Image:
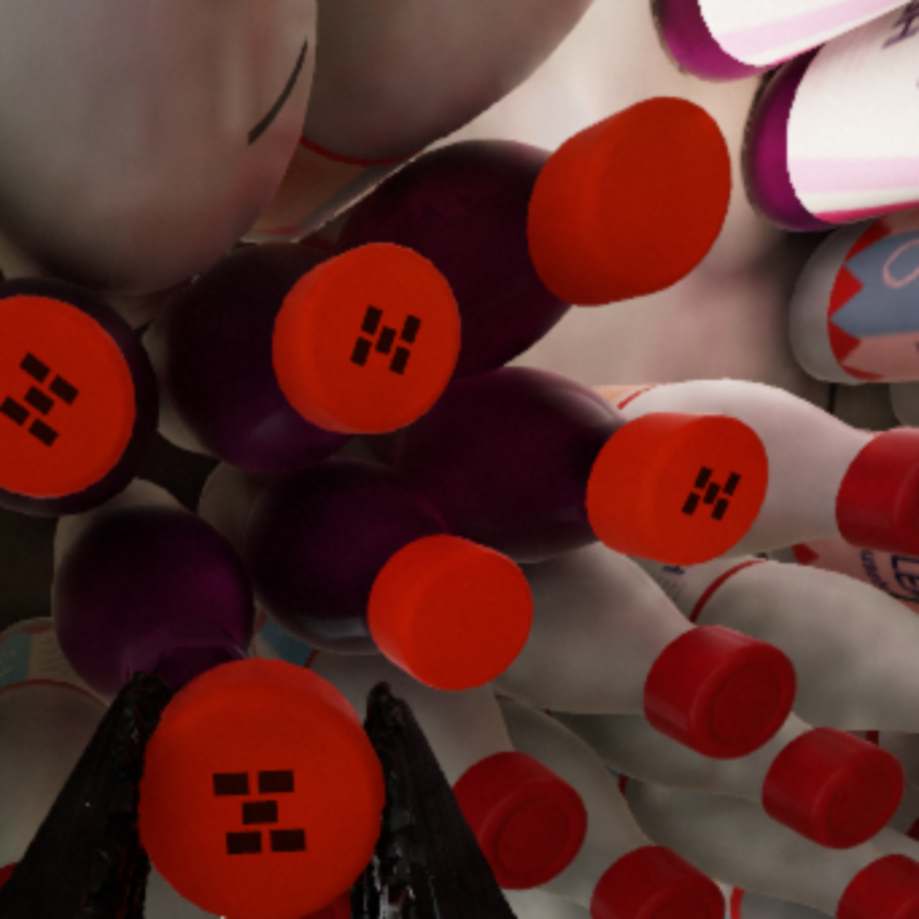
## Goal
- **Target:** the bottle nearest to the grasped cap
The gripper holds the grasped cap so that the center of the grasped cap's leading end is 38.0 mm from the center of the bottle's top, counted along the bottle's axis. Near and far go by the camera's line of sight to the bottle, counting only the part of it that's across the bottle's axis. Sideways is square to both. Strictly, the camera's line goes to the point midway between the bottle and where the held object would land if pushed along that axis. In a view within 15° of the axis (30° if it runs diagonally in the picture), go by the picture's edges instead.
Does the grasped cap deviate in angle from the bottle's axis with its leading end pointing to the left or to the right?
Right
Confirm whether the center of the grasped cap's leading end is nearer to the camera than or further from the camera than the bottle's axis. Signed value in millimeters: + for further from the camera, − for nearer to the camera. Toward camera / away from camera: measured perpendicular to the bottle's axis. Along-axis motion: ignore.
-4
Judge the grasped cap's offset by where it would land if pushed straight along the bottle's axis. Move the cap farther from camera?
Yes
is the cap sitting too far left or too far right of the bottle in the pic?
too far right
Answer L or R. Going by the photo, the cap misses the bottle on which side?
R
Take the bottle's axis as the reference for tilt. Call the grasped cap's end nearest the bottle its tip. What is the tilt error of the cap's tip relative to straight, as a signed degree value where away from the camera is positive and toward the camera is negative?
+15°
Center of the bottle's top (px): (197, 698)
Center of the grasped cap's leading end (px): (258, 768)
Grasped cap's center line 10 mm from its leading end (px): (259, 793)
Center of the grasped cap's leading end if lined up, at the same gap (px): (246, 802)
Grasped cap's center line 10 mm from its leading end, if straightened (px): (279, 806)
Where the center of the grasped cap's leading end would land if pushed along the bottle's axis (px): (205, 672)
